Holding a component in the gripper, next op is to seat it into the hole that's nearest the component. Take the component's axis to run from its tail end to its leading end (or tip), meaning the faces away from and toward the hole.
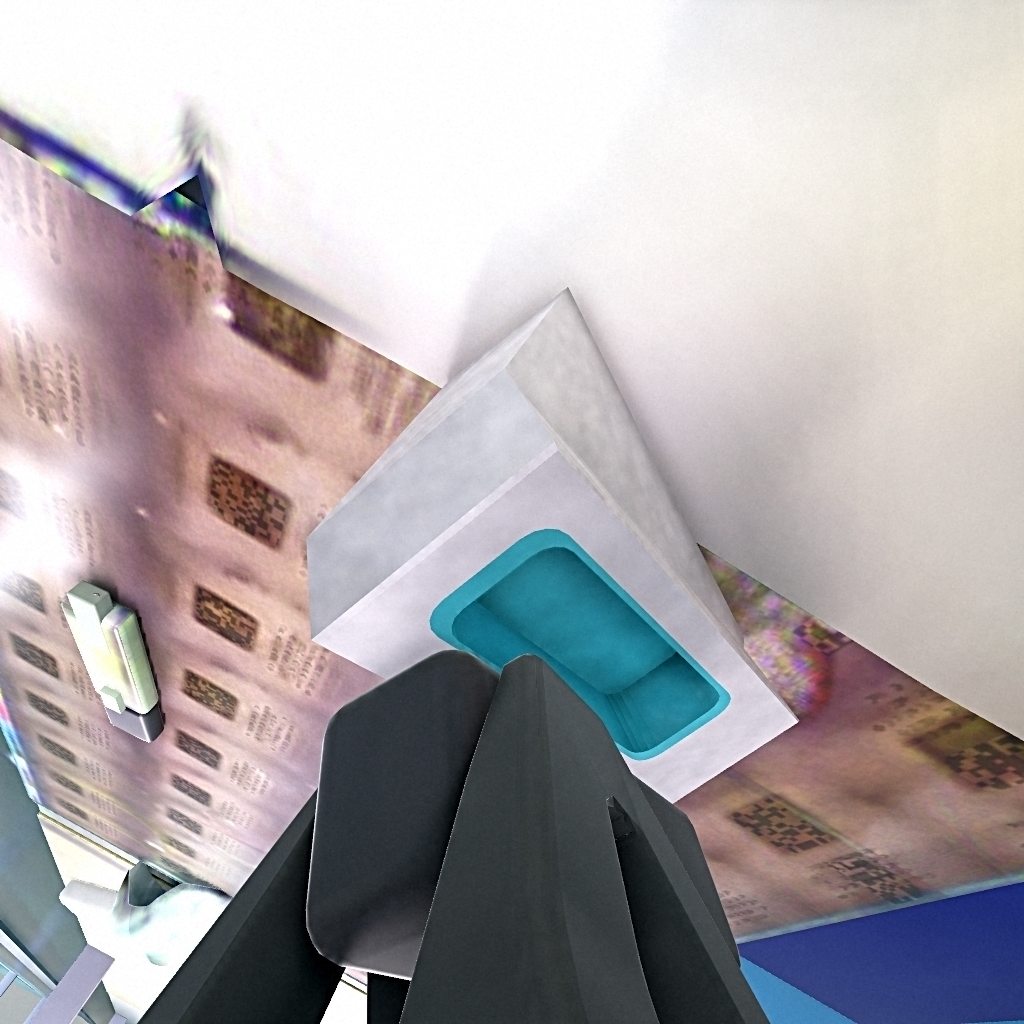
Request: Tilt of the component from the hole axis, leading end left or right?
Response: right
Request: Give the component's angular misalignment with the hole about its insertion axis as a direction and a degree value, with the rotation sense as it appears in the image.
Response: clockwise 2.1 deg
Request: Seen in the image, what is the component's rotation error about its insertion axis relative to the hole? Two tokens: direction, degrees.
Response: clockwise 2.1
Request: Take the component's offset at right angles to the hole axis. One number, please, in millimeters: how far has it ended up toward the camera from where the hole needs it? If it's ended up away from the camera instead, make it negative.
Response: +10.4 mm
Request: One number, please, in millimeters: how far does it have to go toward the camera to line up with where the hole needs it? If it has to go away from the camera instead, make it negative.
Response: -10.4 mm
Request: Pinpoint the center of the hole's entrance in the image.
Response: (607, 669)
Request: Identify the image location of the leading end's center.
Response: (537, 764)
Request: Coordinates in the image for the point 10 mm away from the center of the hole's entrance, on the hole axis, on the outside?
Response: (635, 724)
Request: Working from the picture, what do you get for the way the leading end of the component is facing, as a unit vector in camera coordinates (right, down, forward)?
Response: [-0.14, -0.63, 0.76]
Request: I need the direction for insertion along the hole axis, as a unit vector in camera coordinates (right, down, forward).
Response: [-0.29, -0.58, 0.76]
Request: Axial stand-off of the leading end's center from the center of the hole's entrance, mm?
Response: 15.0 mm
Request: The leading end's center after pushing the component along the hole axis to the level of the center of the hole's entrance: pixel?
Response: (504, 670)
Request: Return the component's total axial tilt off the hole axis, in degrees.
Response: 8.7 degrees
